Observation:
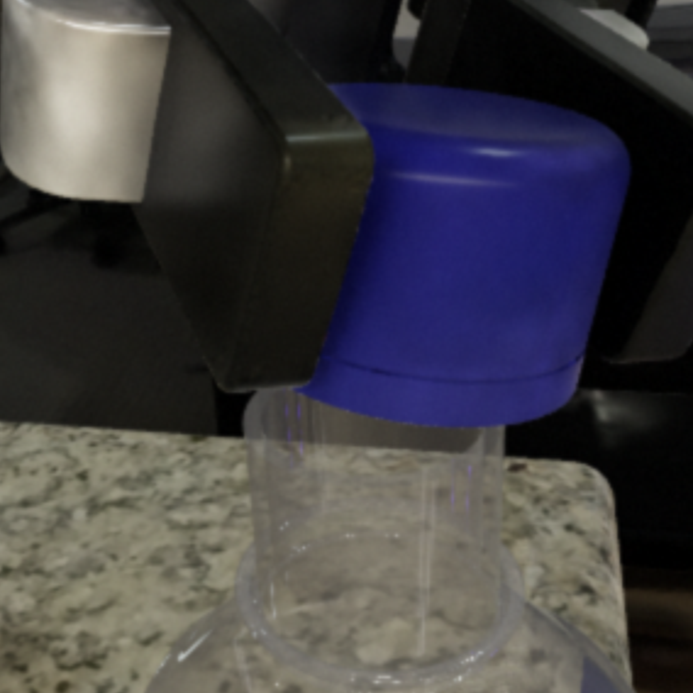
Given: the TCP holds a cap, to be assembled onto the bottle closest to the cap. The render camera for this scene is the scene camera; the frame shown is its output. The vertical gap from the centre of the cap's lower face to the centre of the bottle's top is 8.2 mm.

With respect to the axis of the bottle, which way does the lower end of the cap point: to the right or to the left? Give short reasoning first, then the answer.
Lower end at (404, 353)
20 mm back along its center line: (441, 134)
If it were straight, that would be at (404, 138)
The difference has a component of 38.6 px to the right
At about 12.37 px/mm, that's 38.6 / 12.37 = 3.1 mm
Its rear end leans asin(3.1 / 20) = 9° that way, so its lower end points to the left
=> left
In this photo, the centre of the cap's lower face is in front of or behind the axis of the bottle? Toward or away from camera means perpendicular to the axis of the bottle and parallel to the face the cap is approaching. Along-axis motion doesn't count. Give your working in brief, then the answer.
Lower end at (404, 353), bottle at (371, 414)
Gap along the axis ≈ 8.2 mm
Pushed straight on, it lands at (405, 429)
Its miss has a component of 15.8 px toward the viewer
Scale that way ≈ 5.36 px/mm
Offset = 15.8 / 5.36 = 2.9 mm
=> in front
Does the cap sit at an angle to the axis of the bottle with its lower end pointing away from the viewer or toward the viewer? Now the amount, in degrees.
5 degrees toward
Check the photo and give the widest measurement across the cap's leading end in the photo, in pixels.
338
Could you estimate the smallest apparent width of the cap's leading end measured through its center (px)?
124
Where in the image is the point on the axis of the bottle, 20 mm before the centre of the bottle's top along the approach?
(367, 221)
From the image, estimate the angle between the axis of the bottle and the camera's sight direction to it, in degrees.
59
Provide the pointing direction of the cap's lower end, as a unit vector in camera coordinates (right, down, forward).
[-0.07, 0.91, 0.41]
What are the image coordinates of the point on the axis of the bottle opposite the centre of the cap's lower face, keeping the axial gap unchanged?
(369, 339)
